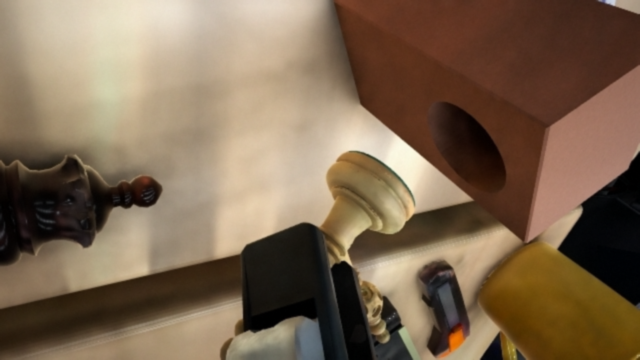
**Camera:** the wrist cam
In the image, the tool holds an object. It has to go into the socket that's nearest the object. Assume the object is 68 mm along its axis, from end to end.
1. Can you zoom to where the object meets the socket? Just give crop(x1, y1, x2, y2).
crop(230, 0, 570, 340)
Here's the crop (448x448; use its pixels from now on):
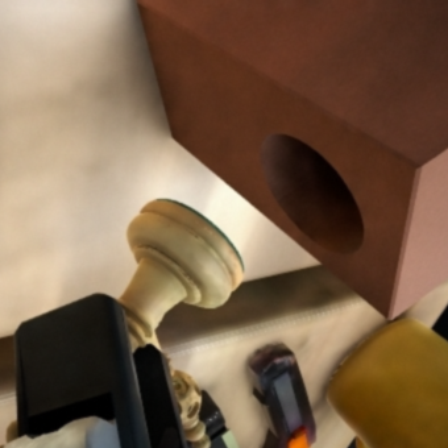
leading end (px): (195, 239)
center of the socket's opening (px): (307, 194)
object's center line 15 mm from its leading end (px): (155, 285)
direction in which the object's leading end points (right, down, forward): [0.64, -0.70, 0.31]

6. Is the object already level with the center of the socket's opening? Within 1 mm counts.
no
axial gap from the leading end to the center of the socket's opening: 19.9 mm
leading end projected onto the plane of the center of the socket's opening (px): (261, 195)
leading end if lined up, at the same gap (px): (230, 246)

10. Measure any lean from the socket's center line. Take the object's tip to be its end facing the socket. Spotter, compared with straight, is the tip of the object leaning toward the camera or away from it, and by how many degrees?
Away from the camera, 9°

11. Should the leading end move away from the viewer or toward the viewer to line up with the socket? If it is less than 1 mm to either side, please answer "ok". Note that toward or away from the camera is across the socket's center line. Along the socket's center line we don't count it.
toward

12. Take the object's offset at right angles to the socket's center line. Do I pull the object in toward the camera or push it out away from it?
Pull it in toward the camera, 19.8 mm.

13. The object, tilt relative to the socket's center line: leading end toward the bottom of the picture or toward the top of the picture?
up

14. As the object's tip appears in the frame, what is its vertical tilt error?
Tip tilted up
